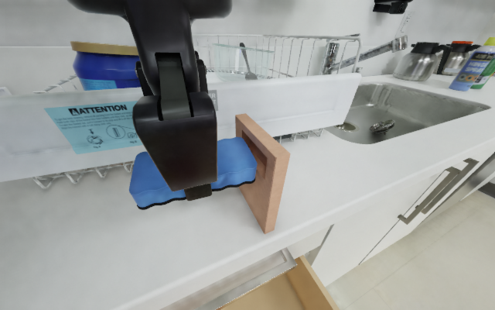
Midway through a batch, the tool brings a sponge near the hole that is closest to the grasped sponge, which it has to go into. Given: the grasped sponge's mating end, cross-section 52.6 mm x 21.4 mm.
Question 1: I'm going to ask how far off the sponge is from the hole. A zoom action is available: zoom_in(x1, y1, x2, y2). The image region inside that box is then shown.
zoom_in(100, 70, 290, 260)
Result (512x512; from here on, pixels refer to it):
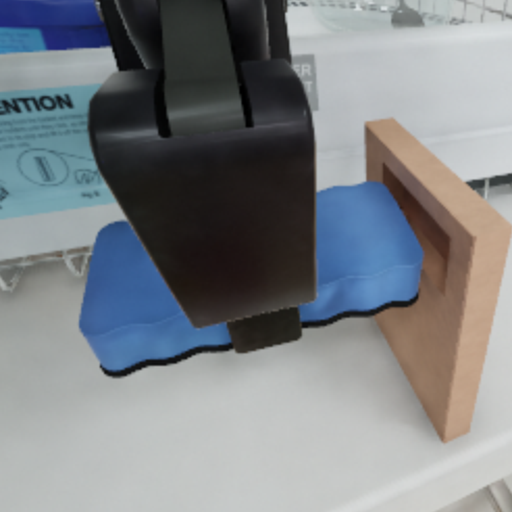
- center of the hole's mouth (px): [410, 223]
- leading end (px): [402, 236]
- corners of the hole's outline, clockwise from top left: [382, 160], [451, 238], [444, 297], [381, 213]
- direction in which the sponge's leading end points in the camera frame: [0.94, -0.18, 0.29]
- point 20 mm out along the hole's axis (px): [362, 235]
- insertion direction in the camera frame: [0.91, -0.23, 0.35]
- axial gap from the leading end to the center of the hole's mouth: 2.2 mm
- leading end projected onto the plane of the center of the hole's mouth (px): [407, 234]
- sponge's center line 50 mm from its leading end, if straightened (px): [276, 268]
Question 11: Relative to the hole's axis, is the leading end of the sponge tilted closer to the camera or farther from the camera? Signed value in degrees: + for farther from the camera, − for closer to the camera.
-4
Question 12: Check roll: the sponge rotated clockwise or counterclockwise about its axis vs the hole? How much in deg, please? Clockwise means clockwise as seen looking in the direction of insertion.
clockwise, 5 deg
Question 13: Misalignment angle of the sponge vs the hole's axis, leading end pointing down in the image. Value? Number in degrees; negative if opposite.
3
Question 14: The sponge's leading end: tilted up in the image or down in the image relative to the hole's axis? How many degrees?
down, 3 deg
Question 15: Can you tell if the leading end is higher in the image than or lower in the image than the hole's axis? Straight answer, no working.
lower
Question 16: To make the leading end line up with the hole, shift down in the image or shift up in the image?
up
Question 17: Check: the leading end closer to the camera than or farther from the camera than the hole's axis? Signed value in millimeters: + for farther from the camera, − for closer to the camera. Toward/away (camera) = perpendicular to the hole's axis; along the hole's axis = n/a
5.9
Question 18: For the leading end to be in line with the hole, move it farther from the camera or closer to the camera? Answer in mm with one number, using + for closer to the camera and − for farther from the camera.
5.9
